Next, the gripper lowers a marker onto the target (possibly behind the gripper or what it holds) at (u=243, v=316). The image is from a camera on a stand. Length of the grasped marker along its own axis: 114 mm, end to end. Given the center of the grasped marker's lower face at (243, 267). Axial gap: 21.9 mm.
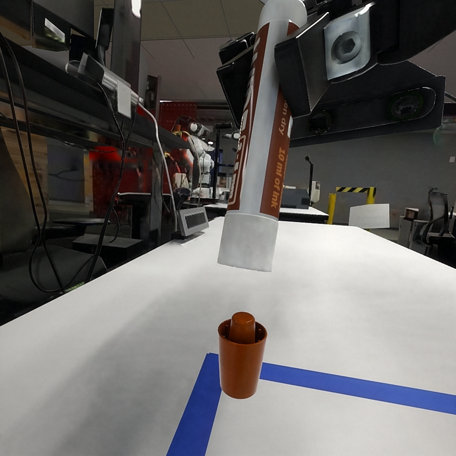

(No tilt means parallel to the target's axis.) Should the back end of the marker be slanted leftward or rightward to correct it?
It should be slanted leftward.
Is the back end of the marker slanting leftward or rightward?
It slants rightward.
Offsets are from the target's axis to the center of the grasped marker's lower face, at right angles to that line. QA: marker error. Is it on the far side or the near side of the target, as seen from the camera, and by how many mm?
Near side, 9.5 mm
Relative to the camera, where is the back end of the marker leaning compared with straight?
Away from the camera
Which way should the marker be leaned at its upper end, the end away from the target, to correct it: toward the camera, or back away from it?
Toward the camera
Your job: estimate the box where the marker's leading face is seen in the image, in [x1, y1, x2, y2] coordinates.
[216, 263, 271, 272]
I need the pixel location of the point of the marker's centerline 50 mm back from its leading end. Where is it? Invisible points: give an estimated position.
(266, 123)
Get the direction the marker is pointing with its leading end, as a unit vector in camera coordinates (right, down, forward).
[-0.16, 0.98, -0.11]
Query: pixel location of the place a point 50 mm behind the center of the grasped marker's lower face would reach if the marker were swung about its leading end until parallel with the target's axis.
(255, 104)
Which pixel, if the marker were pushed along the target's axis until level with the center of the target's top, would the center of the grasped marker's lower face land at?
(239, 329)
